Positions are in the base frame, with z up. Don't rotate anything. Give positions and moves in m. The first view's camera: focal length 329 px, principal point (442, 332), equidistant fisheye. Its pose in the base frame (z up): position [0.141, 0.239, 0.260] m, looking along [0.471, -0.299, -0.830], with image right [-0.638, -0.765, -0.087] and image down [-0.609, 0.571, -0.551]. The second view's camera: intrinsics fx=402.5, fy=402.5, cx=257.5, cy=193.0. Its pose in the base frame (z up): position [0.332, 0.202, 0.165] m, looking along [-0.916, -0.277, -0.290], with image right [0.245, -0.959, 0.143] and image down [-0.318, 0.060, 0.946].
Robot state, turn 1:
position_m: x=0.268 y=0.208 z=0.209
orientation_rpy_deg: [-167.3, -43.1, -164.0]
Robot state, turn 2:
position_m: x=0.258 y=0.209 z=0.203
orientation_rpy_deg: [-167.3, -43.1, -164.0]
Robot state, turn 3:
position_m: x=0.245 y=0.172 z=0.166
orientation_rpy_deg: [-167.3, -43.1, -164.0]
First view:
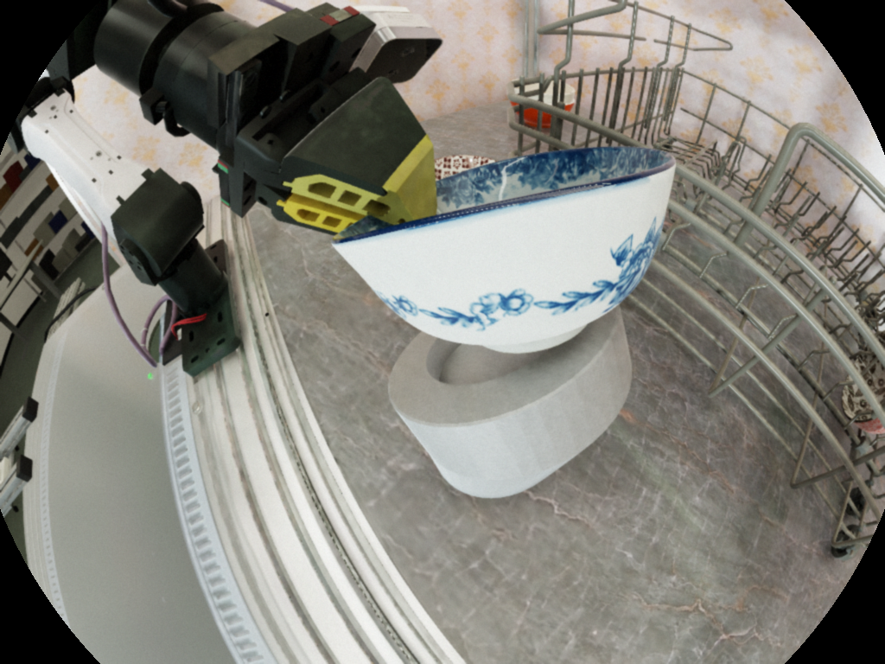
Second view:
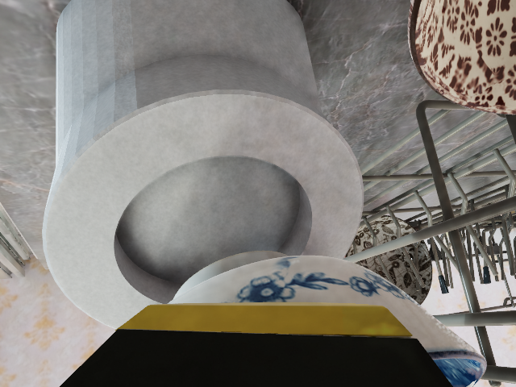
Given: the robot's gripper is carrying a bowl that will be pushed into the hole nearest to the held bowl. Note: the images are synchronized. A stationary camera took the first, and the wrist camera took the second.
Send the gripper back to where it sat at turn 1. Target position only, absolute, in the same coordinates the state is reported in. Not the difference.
x=0.268 y=0.208 z=0.209
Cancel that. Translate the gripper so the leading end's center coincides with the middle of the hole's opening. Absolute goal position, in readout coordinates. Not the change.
x=0.257 y=0.179 z=0.149
